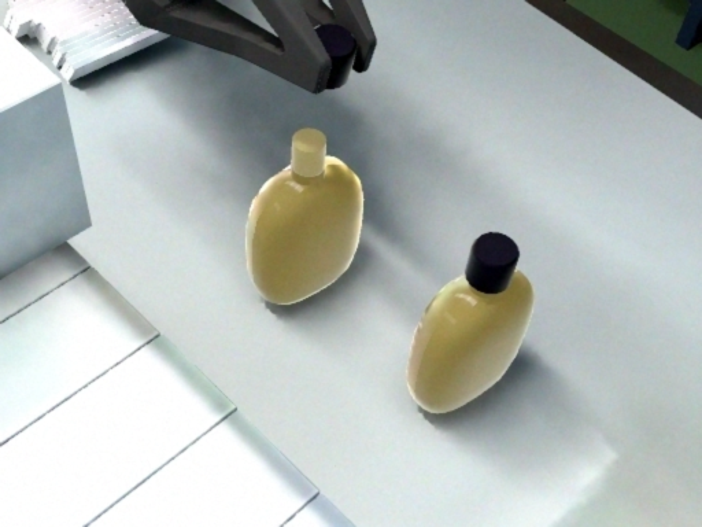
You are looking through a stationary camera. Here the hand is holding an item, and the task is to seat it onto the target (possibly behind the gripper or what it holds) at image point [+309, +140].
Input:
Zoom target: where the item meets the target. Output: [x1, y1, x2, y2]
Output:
[210, 0, 430, 220]
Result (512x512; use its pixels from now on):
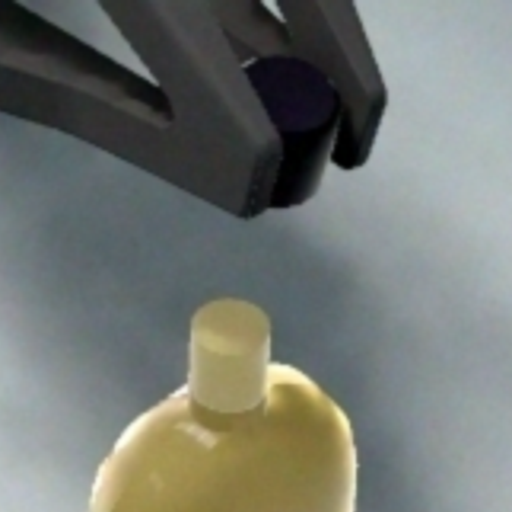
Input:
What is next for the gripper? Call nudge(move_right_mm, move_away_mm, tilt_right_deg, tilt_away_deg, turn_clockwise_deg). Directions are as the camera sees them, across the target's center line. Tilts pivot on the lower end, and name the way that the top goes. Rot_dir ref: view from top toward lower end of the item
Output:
nudge(-3.9, 0.6, -6, 7, 0)
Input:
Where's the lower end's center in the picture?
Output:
[268, 167]
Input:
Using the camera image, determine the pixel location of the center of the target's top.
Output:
[231, 326]
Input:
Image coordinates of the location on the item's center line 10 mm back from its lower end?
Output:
[280, 115]
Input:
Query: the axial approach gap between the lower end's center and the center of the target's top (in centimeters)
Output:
3.02
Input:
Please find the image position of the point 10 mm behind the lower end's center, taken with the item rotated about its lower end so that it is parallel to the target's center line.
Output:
[272, 107]
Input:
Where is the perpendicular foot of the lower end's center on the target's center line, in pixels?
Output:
[239, 162]
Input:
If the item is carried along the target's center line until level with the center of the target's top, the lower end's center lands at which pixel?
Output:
[258, 331]
